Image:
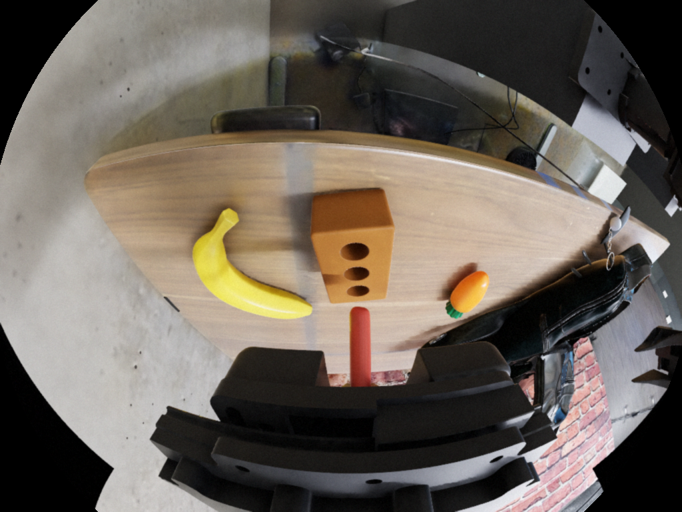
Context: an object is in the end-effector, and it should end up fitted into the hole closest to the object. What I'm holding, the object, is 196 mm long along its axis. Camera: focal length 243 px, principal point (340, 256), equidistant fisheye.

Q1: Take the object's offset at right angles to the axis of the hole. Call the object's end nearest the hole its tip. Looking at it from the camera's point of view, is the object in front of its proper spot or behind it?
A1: behind
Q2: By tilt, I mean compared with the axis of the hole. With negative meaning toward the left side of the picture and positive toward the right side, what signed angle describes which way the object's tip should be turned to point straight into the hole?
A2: -7.9°
